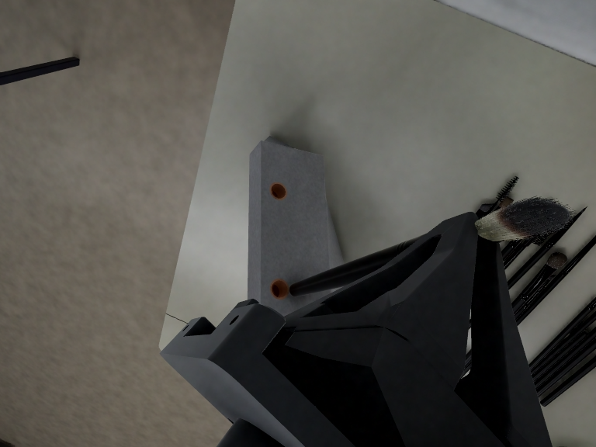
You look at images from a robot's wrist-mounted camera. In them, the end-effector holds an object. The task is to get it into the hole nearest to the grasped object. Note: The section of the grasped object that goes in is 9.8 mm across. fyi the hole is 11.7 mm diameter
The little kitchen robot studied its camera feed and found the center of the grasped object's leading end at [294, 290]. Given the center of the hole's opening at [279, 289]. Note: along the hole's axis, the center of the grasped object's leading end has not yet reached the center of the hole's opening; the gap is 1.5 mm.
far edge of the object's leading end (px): [300, 288]
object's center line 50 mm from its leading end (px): [333, 278]
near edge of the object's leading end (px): [289, 292]
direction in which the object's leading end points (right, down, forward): [-0.45, 0.28, 0.84]
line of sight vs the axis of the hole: 27 deg
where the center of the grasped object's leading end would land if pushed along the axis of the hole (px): [293, 290]
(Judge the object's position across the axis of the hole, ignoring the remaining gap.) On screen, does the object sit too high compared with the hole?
No
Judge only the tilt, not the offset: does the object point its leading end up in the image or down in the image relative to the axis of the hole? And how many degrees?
up, 1 deg
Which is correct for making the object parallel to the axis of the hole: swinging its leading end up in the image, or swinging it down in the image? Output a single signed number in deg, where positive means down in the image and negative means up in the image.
1
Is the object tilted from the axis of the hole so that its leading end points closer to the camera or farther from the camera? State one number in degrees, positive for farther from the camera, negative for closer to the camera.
1
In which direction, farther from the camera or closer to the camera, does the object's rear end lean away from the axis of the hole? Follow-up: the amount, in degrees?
closer, 1 deg
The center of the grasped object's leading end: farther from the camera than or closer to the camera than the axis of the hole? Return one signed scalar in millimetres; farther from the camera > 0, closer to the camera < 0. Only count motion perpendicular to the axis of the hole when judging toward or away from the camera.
9.8
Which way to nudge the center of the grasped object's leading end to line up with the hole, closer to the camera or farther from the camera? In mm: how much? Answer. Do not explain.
closer, 9.8 mm
